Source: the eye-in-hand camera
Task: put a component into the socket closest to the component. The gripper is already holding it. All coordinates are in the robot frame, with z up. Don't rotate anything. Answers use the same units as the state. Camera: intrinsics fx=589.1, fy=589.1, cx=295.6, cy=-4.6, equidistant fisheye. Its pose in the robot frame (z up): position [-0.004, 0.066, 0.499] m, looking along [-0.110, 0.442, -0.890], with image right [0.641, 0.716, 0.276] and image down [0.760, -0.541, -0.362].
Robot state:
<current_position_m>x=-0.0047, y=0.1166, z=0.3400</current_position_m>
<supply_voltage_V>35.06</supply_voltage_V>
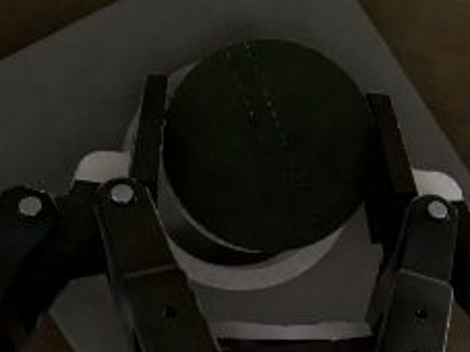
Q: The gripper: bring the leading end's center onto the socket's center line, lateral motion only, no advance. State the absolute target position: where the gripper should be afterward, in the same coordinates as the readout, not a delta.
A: x=-0.0044, y=0.1107, z=0.3400

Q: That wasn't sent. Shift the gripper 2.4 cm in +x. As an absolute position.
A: x=0.0193, y=0.1166, z=0.3400
